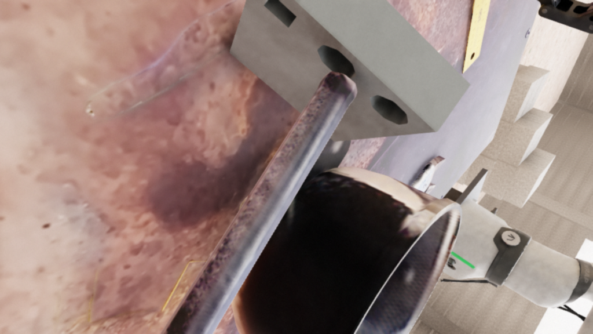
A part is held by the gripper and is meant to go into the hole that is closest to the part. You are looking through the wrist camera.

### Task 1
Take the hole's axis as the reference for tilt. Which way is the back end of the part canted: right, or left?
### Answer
It's canted right.
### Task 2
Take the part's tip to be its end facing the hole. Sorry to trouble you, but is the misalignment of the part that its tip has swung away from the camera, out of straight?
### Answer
Yes
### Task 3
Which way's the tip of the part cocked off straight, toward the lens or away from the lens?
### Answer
Away
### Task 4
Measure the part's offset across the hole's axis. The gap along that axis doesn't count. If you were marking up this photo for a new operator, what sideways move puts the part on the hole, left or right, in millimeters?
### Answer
Left, 5.5 mm
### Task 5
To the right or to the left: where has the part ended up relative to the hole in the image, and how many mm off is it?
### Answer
To the right, 5.5 mm
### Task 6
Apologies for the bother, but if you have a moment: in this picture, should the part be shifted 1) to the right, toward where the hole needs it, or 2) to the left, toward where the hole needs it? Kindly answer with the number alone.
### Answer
2
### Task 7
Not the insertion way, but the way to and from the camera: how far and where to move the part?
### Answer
2.5 mm farther from the camera
